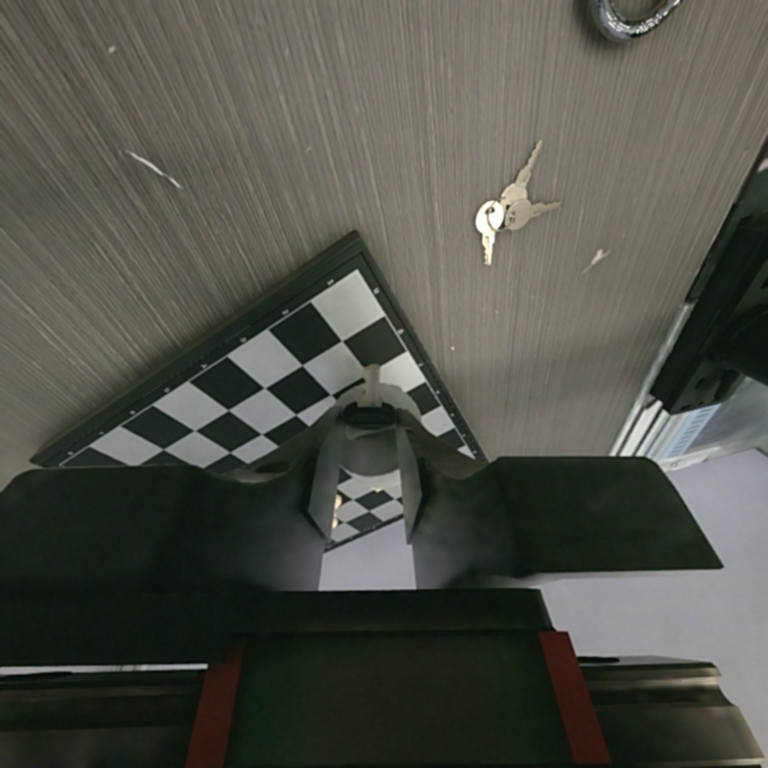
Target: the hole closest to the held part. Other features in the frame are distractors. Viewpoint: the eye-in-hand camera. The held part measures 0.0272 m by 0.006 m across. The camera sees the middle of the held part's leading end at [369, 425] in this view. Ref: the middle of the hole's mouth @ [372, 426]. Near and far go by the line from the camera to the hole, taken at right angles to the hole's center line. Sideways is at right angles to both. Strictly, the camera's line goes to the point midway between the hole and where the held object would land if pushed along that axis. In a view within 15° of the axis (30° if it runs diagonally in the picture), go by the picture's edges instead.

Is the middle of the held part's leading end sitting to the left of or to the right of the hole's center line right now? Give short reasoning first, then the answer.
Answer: Leading end at [369, 425], hole at [372, 426]
Gap along the axis ≈ 1.7 mm
Pushed straight in, it lands at [369, 426]
Its miss has a component of 2.6 px left
Scale that way ≈ 1.85 px/mm
Offset = 2.6 / 1.85 = 1.4 mm
Final answer: left
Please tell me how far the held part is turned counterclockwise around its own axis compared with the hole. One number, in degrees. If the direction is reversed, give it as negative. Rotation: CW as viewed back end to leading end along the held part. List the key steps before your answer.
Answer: Across its leading end, its midline runs from [353, 424] to [385, 425]
Matched to the hole, that would run from [354, 427] to [384, 422]
So it's rolled about 11° clockwise
Final answer: -11
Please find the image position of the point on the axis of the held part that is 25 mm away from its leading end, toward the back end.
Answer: [369, 407]
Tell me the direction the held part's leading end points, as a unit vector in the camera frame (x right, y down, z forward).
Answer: [-0.05, 0.44, 0.89]
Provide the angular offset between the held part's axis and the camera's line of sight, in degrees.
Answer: 18
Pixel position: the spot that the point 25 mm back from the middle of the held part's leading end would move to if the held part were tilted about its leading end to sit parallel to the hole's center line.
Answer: [362, 408]
